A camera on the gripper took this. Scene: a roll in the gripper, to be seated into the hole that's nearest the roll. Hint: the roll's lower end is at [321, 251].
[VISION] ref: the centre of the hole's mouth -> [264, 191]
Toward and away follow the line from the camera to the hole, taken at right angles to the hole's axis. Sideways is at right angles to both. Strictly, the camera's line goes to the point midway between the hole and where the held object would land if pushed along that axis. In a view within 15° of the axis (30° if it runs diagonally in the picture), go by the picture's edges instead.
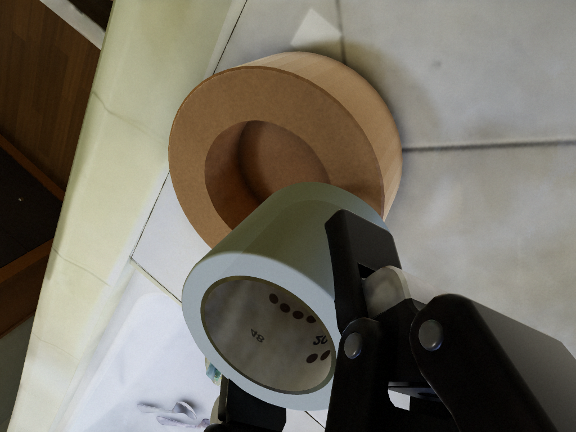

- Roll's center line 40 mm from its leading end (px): [275, 321]
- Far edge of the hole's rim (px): [234, 233]
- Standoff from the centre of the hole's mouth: 0.0120 m
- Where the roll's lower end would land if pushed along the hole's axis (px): [331, 235]
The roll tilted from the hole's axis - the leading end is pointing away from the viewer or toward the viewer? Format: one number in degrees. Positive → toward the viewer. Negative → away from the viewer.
-1
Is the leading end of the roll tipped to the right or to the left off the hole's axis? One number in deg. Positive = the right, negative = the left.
1
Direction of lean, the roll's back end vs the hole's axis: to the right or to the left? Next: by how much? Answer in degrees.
Left, 1°
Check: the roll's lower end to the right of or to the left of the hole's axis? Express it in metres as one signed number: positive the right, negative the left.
0.0322
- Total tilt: 1°
